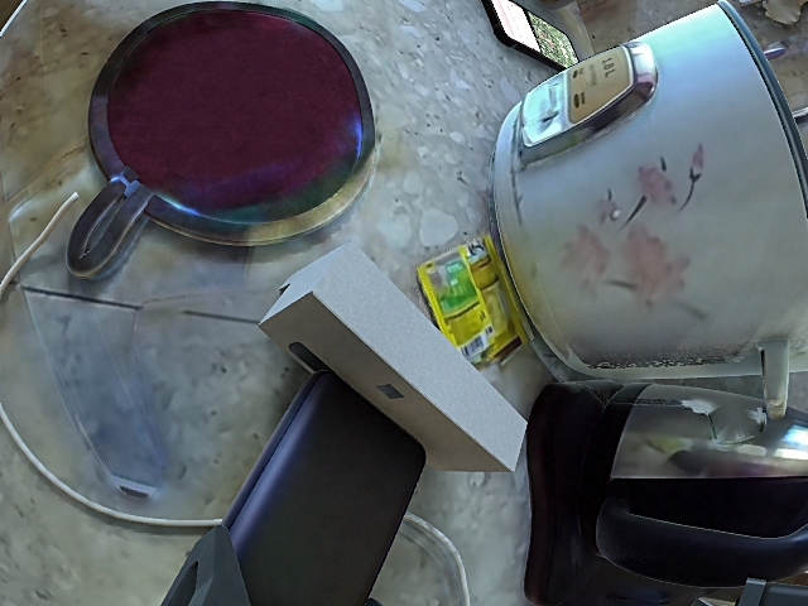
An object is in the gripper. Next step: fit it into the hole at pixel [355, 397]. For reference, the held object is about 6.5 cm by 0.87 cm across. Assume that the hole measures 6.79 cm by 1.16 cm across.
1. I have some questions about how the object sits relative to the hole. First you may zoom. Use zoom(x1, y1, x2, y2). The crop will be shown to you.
zoom(100, 196, 510, 606)
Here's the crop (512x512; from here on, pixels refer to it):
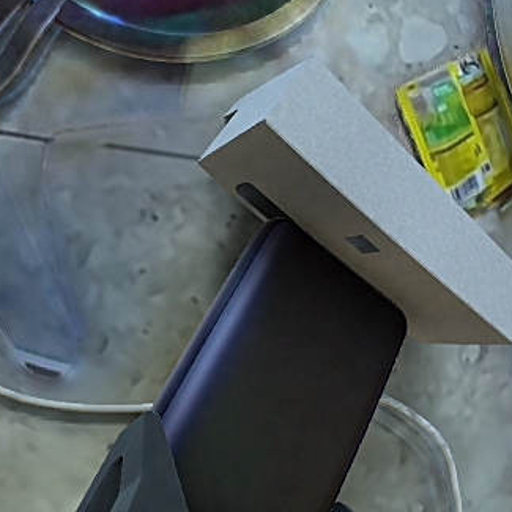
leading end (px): (346, 269)
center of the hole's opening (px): (318, 251)
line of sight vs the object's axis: 67°
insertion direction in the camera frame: [0.38, -0.69, 0.62]
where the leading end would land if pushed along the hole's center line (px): (346, 268)
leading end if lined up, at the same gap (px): (318, 251)
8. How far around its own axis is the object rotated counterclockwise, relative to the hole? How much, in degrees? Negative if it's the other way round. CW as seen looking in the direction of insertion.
-1
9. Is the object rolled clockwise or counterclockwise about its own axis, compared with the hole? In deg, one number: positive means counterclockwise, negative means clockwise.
-1
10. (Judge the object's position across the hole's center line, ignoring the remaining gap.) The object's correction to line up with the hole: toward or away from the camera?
Toward
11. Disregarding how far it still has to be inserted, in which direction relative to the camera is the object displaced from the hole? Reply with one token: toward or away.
away
